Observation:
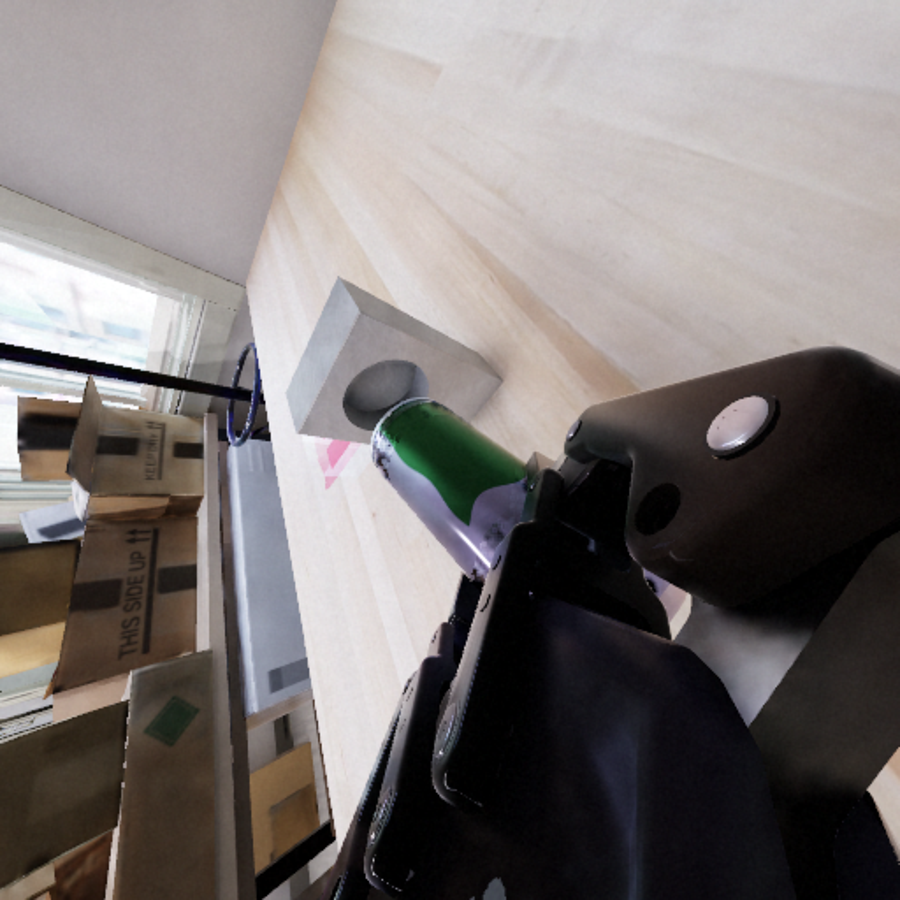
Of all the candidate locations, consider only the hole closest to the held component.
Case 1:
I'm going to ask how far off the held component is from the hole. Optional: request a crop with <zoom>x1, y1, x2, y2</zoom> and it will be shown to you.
<zoom>230, 220, 640, 630</zoom>
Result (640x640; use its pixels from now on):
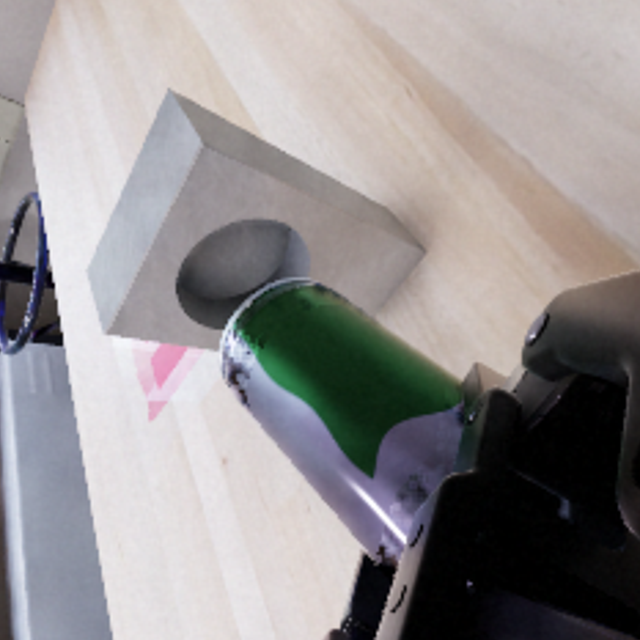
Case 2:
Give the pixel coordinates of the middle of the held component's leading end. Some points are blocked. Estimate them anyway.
(282, 341)
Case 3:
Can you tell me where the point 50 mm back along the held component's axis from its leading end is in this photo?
(369, 420)
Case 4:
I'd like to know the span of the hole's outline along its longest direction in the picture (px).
140 px
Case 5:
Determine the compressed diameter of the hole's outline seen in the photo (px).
104 px
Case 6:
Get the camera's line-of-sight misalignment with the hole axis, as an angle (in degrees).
44°
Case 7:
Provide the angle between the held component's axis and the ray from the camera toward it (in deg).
45°
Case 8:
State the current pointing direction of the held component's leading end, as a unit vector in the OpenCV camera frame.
[-0.61, -0.50, 0.61]
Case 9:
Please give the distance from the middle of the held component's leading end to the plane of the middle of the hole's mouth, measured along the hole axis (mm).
36.5 mm
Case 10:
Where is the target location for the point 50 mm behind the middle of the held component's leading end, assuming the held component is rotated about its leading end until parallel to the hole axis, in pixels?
(343, 452)
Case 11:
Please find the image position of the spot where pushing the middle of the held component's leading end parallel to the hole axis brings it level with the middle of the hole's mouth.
(247, 279)
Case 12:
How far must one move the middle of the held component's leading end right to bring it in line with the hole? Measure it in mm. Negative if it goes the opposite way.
-0.5
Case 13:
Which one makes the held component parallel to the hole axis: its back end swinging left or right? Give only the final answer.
Left
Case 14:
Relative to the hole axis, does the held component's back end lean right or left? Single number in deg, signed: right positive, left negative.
13
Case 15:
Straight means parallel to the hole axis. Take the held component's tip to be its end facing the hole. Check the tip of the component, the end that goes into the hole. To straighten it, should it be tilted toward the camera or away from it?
Toward the camera
